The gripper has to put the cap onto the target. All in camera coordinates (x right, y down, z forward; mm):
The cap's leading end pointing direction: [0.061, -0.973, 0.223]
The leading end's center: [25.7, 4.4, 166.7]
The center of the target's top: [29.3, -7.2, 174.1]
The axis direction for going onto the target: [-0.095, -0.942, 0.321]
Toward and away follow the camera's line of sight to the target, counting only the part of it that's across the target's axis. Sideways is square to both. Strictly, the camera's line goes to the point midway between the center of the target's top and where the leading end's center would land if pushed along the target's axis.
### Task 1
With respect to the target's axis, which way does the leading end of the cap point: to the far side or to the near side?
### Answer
near side
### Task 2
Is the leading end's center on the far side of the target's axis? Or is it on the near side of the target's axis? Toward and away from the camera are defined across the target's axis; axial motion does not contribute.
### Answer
near side
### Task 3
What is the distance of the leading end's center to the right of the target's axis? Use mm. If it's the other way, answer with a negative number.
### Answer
-4.1
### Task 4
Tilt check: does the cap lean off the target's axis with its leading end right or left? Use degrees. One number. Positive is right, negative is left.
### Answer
10
